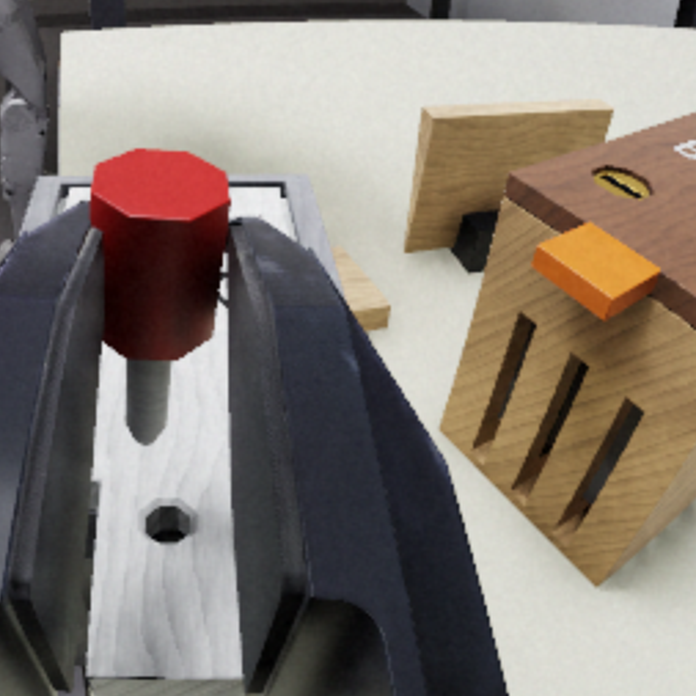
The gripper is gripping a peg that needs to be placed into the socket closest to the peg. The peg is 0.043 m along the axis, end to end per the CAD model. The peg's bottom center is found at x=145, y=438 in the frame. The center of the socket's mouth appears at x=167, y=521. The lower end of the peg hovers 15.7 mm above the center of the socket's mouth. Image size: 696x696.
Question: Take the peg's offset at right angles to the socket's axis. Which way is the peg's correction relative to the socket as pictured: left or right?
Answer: Right
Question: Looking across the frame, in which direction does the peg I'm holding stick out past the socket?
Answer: To the left.
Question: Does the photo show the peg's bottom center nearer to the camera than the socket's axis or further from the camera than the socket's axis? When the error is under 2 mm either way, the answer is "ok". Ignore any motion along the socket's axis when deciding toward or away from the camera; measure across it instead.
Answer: Further
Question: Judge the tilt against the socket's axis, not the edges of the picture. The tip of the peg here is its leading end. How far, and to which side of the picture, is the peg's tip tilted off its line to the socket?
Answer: 5° to the left
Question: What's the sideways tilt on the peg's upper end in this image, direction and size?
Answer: Right, 5°
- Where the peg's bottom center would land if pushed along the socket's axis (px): x=150, y=500
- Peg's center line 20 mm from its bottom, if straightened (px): x=136, y=337
